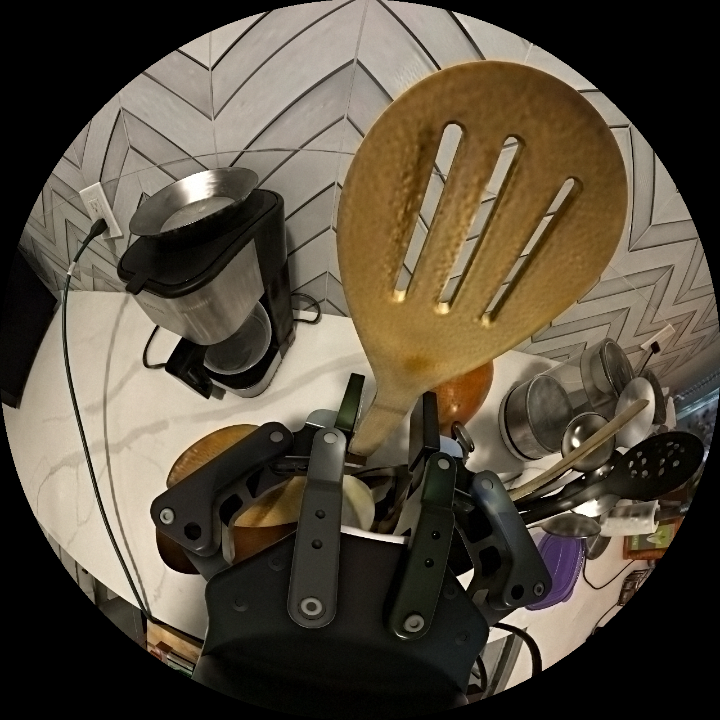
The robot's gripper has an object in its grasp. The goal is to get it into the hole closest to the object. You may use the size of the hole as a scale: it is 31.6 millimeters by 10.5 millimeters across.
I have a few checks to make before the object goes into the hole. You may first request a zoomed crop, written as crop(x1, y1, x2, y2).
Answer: crop(300, 380, 400, 480)
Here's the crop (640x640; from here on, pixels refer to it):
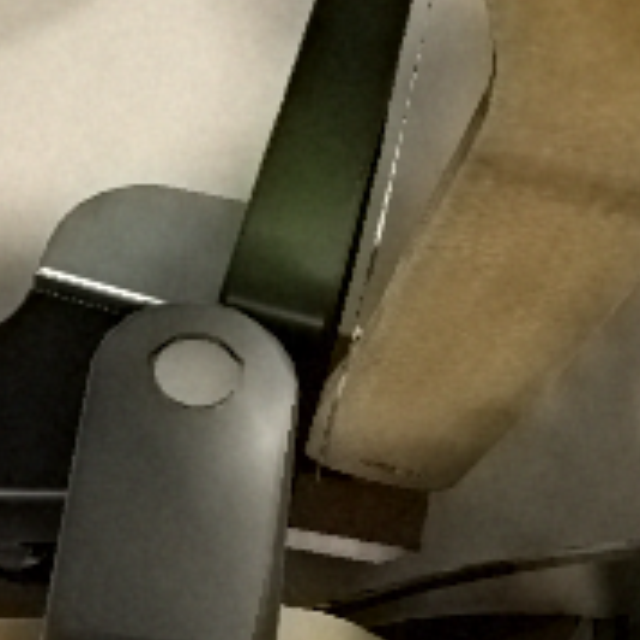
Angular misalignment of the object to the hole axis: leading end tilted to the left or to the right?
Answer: right
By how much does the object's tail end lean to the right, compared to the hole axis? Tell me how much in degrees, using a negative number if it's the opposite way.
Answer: -3
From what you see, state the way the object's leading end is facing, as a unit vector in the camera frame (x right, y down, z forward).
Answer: [-0.10, 0.50, 0.86]
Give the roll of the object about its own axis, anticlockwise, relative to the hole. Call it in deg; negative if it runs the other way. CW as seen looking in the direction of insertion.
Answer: -5
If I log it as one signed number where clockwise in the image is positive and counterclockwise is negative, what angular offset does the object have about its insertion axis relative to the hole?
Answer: 5°
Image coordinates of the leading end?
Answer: [373, 465]
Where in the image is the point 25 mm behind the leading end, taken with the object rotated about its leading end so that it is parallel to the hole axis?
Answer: [395, 449]
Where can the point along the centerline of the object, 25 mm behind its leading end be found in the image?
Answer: [387, 441]
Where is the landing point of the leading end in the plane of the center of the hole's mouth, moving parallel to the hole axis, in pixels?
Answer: [352, 479]
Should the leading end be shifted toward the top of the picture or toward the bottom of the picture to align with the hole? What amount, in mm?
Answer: 6.6 mm up
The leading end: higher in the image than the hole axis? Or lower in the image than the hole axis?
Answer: lower
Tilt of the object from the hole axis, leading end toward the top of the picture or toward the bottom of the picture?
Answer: down
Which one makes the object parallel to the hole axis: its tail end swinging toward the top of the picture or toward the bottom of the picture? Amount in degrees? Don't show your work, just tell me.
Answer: 3 degrees down
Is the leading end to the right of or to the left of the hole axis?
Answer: right
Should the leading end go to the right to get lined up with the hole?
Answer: no
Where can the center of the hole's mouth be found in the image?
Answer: [299, 445]
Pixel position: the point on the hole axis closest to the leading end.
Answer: [314, 427]
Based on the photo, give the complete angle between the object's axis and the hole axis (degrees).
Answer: 4
